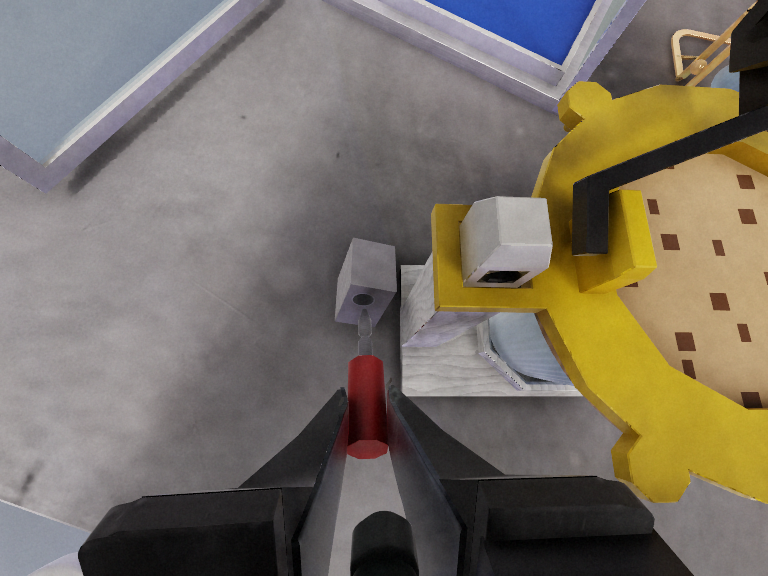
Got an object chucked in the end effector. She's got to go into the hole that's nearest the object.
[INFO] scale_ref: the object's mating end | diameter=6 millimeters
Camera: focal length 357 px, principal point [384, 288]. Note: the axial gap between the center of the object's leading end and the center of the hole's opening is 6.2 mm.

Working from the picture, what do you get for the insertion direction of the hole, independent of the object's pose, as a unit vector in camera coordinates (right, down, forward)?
[-0.01, -0.81, 0.58]
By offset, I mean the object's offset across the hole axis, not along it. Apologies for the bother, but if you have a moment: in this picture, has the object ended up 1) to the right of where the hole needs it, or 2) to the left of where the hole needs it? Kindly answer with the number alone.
1
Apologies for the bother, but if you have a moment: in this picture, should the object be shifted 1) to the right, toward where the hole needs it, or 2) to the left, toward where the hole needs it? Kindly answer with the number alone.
2
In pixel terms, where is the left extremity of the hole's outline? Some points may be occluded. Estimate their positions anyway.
[352, 299]
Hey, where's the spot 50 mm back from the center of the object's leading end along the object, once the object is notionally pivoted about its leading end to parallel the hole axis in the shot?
[362, 417]
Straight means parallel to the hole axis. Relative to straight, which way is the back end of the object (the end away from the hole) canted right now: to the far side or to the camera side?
Camera side
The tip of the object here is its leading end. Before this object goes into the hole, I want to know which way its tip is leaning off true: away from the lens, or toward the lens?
Away from the lens
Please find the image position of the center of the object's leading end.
[364, 310]
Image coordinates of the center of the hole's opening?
[363, 299]
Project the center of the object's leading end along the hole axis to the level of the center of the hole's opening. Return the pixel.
[364, 299]
